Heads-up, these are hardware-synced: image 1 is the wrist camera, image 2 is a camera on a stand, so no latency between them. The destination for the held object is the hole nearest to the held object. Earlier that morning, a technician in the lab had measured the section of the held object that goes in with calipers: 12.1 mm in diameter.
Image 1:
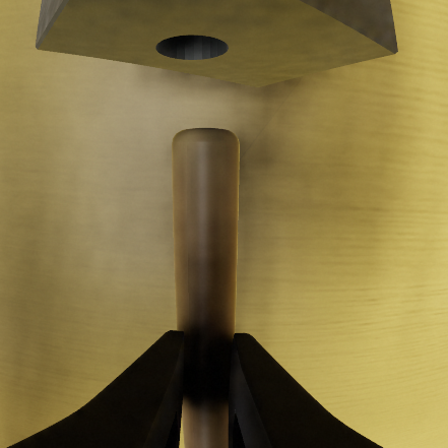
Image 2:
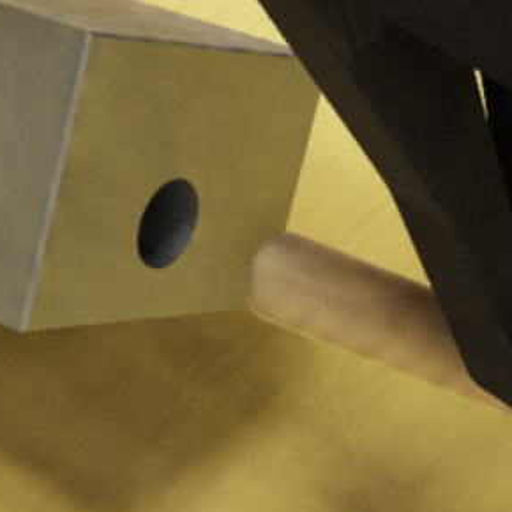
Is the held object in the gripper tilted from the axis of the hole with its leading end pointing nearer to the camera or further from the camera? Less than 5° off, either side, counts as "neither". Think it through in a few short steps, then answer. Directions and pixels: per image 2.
Leading end at (266, 270)
20 mm back along its center line: (392, 321)
If it were straight, that would be at (393, 320)
The difference has a component of 0.8 px nearer to the camera
At about 3.57 px/mm, that's 0.8 / 3.57 = 0.2 mm
Its back end leans asin(0.2 / 20) = 1° that way, so its leading end points further from the camera
Answer: neither
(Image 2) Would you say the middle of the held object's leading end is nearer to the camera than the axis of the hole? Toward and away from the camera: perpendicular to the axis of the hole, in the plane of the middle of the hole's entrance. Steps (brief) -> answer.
Image 2: leading end at (266, 270), hole at (168, 224)
Image 1: leading end at (205, 130), hole at (192, 48)
Let g be the gap along the axis, d the offset away from image 2's camera, and s the offset downward in image 2
s ≈ 0.9 mm
In image 2 it looks 14.3 mm out along the axis: 0.82 g + 0.57 d = 14.3
In image 1 it looks 2.5 mm across the axis (right is positive): 0.67 d - 0.75 s = 2.5
Solving: g = 14.1 mm, d = 4.7 mm
Answer: no
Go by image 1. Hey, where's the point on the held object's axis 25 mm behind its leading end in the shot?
(205, 268)
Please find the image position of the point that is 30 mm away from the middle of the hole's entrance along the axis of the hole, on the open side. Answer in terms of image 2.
(352, 296)
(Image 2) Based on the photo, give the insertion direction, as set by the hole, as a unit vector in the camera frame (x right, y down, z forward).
[-0.78, -0.31, 0.55]
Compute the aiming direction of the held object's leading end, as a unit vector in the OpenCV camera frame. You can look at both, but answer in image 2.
[-0.77, -0.32, 0.56]
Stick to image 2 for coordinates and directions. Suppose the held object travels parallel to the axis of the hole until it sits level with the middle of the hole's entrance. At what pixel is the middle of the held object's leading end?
(184, 237)
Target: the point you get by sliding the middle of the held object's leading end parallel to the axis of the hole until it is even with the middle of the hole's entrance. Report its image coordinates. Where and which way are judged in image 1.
(205, 56)
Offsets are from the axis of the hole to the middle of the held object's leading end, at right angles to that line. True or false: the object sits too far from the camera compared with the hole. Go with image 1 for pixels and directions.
True
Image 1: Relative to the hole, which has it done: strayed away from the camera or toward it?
away
